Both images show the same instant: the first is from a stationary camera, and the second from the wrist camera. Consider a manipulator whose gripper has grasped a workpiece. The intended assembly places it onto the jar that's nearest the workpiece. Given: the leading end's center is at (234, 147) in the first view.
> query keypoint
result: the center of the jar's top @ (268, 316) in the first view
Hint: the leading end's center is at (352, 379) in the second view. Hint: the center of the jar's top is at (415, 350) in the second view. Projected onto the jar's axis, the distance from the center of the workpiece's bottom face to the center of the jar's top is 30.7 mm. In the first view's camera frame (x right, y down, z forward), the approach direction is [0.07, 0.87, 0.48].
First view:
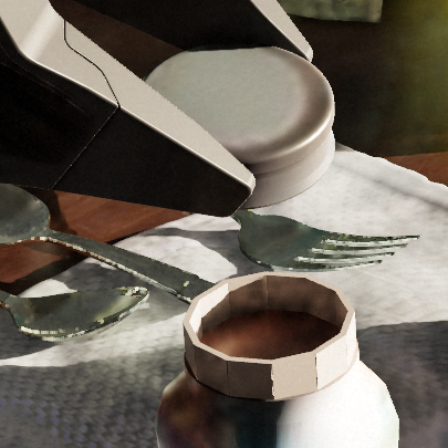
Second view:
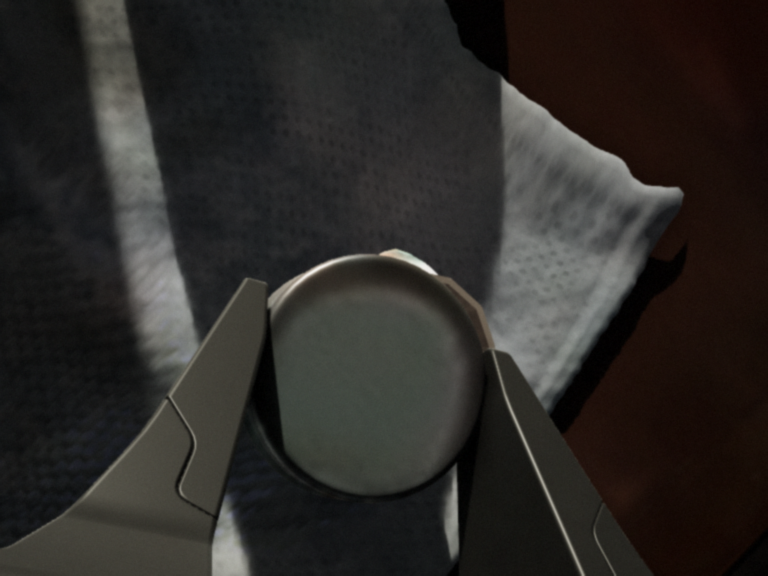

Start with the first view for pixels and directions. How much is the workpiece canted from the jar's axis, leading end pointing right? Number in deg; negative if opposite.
-3
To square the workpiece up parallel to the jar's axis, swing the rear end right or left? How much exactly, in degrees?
left, 3°
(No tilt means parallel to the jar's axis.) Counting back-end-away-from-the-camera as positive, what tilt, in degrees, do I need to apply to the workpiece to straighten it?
11 degrees
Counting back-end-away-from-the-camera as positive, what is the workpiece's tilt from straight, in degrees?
-11 degrees
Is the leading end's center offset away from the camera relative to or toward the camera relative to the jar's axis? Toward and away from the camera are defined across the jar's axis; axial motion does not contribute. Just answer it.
away
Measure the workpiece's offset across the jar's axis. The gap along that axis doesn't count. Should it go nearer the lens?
Yes
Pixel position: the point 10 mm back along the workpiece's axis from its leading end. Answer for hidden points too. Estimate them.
(233, 109)
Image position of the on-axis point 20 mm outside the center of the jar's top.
(263, 233)
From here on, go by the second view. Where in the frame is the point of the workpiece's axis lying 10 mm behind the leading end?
(370, 376)
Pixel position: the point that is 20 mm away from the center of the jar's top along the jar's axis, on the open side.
(436, 348)
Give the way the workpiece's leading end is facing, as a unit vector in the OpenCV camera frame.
[-0.35, 0.15, 0.93]
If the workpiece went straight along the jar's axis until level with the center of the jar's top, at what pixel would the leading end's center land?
(333, 378)
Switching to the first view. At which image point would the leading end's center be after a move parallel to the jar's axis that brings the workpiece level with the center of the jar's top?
(243, 272)
